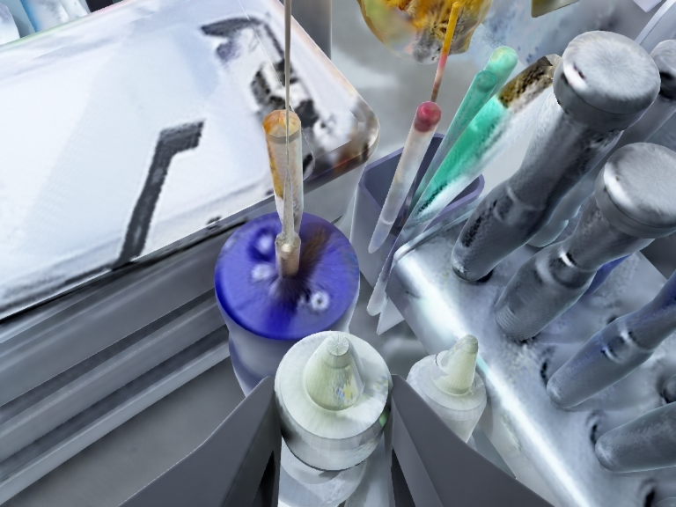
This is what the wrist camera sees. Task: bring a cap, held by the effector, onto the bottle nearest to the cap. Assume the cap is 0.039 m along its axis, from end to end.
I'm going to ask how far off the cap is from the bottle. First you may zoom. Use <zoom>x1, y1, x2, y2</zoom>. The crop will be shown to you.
<zoom>220, 307, 420, 507</zoom>
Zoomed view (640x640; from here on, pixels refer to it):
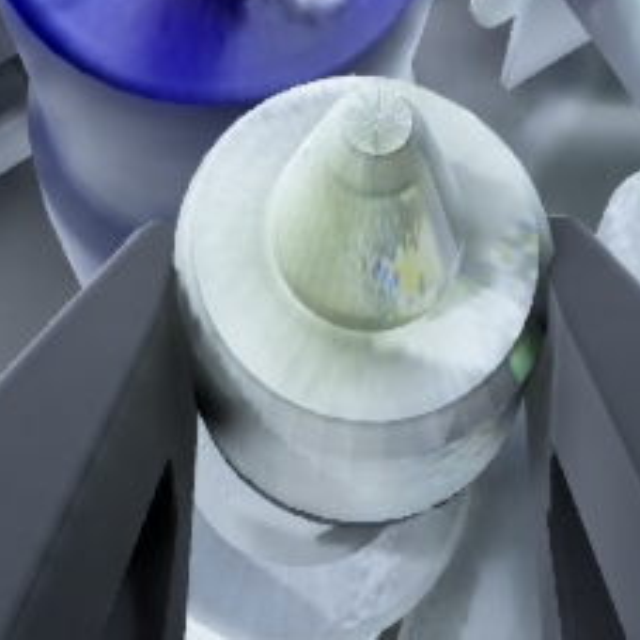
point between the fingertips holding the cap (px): (362, 295)
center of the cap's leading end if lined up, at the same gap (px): (300, 339)
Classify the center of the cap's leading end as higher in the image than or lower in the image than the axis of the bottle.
lower
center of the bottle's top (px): (300, 406)
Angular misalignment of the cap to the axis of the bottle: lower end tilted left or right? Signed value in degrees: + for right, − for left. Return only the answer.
1
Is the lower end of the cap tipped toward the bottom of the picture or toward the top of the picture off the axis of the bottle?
down
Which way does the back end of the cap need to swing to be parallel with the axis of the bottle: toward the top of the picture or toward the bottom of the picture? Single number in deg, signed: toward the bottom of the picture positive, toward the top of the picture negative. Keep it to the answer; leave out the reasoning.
7
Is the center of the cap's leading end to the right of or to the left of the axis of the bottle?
right
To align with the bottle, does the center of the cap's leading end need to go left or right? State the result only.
left
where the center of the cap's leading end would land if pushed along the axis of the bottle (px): (344, 418)
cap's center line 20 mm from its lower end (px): (357, 249)
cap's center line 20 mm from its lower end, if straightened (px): (363, 293)
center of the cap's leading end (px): (354, 354)
